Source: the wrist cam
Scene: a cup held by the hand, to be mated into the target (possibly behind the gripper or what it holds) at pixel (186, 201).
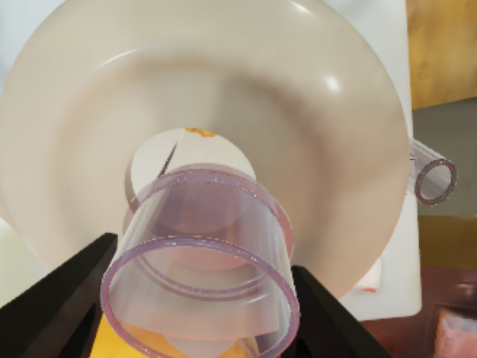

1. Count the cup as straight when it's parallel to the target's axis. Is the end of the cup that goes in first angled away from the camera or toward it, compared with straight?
toward
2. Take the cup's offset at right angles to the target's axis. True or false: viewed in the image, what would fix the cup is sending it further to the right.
False
